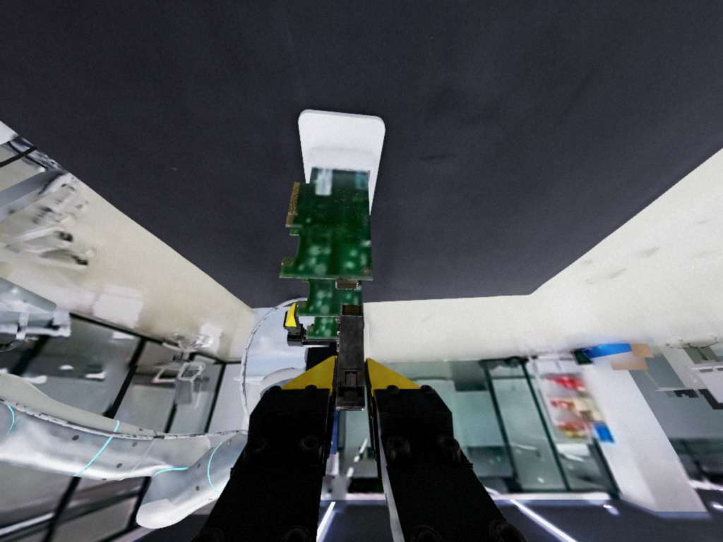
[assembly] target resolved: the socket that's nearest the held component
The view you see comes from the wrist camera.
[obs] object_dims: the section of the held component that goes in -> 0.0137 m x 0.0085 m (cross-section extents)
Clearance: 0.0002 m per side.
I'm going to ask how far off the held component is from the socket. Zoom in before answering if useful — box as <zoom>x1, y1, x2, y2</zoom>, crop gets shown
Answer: <zoom>300, 220, 470, 390</zoom>
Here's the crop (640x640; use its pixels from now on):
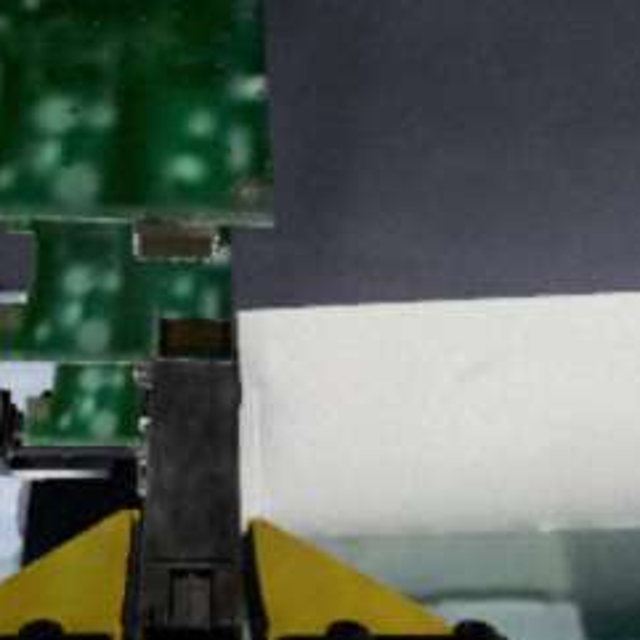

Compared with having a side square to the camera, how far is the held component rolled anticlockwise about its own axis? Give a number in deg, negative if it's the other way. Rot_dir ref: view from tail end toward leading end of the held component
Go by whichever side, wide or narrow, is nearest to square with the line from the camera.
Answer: -3

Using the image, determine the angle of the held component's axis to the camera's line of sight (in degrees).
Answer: 61

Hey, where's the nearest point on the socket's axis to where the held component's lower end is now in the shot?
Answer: (174, 336)

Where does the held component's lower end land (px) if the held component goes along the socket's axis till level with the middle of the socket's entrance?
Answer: (195, 221)

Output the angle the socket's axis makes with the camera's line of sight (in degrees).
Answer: 63

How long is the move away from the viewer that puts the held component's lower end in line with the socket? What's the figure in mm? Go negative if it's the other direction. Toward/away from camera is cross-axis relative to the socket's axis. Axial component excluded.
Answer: 10

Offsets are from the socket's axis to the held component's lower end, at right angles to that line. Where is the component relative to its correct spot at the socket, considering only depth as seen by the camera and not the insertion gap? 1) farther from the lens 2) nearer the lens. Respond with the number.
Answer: 2

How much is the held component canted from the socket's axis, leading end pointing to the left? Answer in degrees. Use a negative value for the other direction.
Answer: -1

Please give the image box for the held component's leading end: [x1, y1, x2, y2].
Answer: [153, 299, 238, 327]

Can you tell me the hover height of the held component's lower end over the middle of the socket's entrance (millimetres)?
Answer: 18

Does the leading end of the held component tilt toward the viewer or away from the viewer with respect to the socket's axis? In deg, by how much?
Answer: 6 degrees away

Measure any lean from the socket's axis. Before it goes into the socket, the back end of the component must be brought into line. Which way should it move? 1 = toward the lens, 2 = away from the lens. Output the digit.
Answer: 2

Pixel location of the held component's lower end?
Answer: (195, 314)

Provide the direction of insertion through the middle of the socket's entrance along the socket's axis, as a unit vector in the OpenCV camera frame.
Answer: [-0.02, -0.86, 0.52]

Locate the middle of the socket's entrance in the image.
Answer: (175, 246)
